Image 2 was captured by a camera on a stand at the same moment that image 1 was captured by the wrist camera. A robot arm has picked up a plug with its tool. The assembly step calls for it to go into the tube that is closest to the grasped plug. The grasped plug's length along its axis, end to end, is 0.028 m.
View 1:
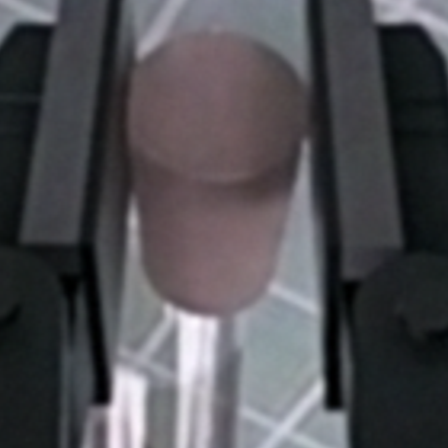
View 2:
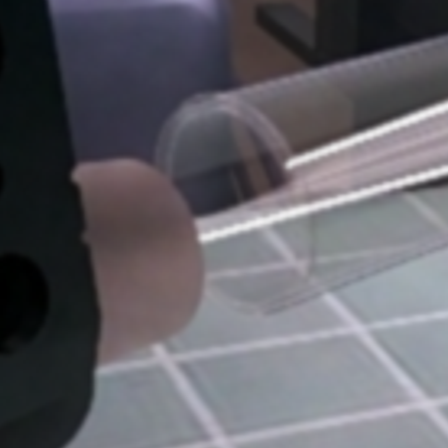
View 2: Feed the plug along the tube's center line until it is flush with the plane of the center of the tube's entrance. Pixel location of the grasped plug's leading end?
(194, 233)

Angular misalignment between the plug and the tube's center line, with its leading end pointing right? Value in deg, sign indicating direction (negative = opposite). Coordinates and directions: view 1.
0

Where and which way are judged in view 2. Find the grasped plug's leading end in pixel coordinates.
(148, 248)

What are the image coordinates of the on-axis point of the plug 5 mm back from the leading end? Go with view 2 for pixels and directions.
(100, 261)

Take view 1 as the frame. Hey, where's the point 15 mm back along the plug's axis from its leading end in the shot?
(212, 175)

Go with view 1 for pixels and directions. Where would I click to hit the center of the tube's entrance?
(164, 305)

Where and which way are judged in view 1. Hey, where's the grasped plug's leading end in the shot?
(208, 258)

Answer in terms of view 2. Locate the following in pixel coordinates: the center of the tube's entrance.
(226, 210)

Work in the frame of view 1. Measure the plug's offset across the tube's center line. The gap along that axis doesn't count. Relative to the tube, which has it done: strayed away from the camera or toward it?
away

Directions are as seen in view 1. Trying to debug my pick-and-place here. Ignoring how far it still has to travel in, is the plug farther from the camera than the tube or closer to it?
Farther

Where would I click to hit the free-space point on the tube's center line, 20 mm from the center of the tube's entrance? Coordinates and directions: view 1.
(168, 187)

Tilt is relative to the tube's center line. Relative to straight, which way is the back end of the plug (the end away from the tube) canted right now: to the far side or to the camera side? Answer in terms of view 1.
Camera side

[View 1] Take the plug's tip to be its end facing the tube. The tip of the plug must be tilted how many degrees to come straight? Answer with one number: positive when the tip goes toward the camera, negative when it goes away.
+3°

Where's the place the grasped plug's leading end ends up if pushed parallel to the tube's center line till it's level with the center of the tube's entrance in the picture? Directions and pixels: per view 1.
(207, 286)

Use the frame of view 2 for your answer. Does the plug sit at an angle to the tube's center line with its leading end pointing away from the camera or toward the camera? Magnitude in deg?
away, 1°
